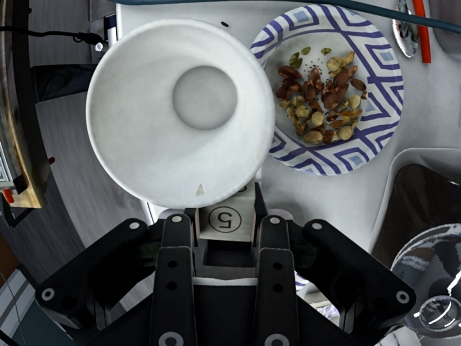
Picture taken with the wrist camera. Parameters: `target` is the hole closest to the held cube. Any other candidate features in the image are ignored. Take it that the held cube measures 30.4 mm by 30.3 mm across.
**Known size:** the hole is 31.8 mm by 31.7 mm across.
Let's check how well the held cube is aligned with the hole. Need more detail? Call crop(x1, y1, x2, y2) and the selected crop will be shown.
crop(150, 190, 280, 320)
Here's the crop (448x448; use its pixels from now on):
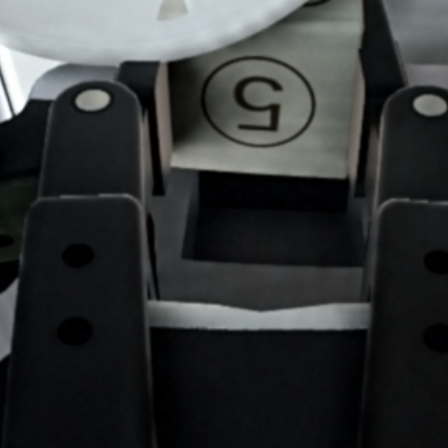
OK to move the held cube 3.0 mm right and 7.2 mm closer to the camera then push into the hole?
No. Turn the held cube 3° counterclockwise, as seen from its rear end. Then make that move, and guide it straight in.
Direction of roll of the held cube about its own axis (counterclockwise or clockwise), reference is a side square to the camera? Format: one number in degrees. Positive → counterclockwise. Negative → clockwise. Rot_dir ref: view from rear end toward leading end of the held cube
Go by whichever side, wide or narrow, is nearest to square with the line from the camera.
-4
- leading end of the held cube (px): [263, 119]
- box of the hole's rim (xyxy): [180, 142, 367, 267]
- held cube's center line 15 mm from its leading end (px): [265, 50]
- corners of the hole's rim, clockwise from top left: [198, 142], [355, 149], [367, 267], [180, 259]
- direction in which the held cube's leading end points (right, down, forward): [-0.03, 0.90, 0.43]
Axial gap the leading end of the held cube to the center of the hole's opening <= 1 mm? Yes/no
no
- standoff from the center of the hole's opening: 13.8 mm
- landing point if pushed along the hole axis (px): [261, 174]
